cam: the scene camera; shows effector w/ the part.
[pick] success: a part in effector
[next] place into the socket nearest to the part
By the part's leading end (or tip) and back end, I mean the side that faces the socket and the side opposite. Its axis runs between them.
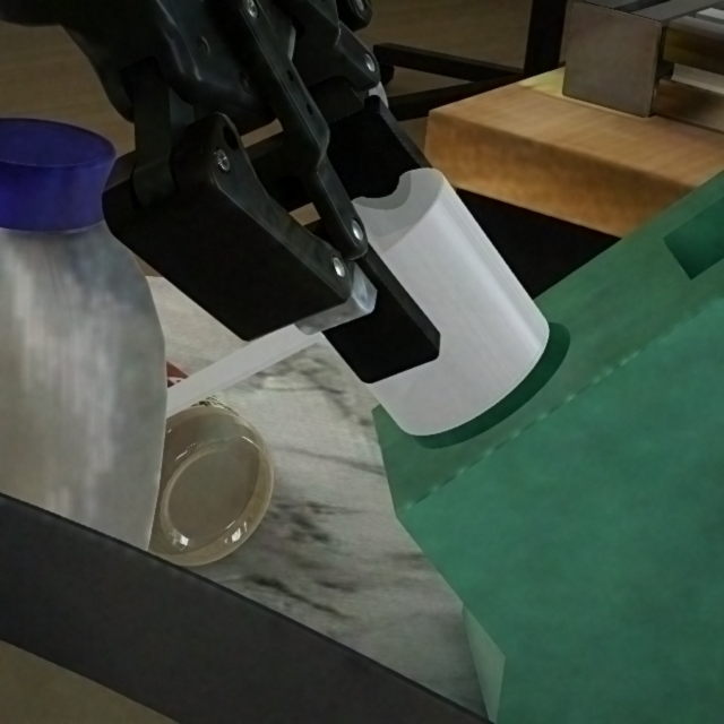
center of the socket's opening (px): (490,384)
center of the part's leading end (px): (474,376)
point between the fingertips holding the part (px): (412,293)
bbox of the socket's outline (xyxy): [412, 322, 570, 448]
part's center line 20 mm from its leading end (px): (430,316)
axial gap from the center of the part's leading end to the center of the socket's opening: 2 mm
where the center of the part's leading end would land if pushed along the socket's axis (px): (479,382)
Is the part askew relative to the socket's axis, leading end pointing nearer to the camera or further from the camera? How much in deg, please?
2° further
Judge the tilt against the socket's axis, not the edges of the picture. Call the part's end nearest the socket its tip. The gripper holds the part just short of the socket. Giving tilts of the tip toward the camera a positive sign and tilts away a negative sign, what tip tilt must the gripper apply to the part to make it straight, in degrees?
+2°
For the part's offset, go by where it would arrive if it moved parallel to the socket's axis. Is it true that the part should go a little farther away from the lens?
No
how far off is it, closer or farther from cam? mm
farther, 6 mm
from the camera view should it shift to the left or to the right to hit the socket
to the right
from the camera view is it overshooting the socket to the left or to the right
to the left
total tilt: 2°
